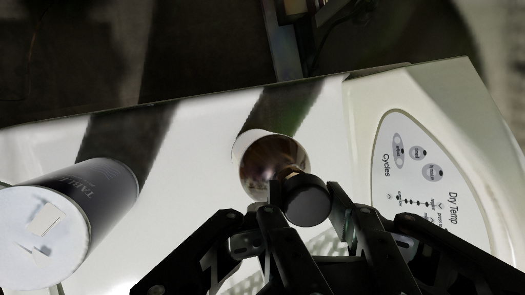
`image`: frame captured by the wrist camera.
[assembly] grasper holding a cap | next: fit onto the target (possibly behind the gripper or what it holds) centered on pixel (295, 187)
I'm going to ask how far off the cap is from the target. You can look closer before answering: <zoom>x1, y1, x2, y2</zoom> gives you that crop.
<zoom>240, 140, 340, 240</zoom>
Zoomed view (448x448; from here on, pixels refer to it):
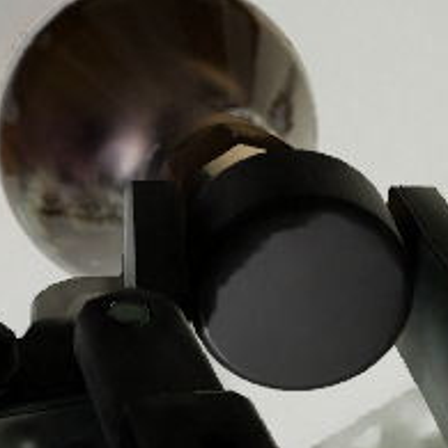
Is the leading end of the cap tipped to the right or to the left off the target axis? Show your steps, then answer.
Leading end at (285, 244)
10 mm back along its center line: (296, 280)
If it were straight, that would be at (310, 265)
The difference has a component of 12.6 px to the left
At about 6.94 px/mm, that's 12.6 / 6.94 = 1.8 mm
Its back end leans asin(1.8 / 10) = 10° that way, so its leading end points to the right
Answer: Right
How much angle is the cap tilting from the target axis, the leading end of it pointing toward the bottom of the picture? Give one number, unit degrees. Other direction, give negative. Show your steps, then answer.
Leading end at (285, 244)
10 mm back along its center line: (296, 280)
If it were straight, that would be at (310, 265)
The difference has a component of 14.8 px toward the bottom of the picture
At about 7.02 px/mm, that's 14.8 / 7.02 = 2.1 mm
Its back end leans asin(2.1 / 10) = 12° that way, so its leading end points toward the top of the picture
Answer: -12
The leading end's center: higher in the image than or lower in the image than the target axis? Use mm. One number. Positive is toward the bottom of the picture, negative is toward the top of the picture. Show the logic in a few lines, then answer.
Leading end at (285, 244), target at (247, 211)
Gap along the axis ≈ 17.9 mm
Pushed straight on, it lands at (247, 210)
Its miss has a component of 0.8 px toward the top of the picture
Scale that way ≈ 6.01 px/mm
Offset = 0.8 / 6.01 = 0.1 mm
Answer: -0.1
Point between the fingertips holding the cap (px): (278, 238)
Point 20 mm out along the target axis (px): (290, 249)
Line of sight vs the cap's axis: 31°
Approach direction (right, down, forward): [-0.19, -0.12, 0.98]
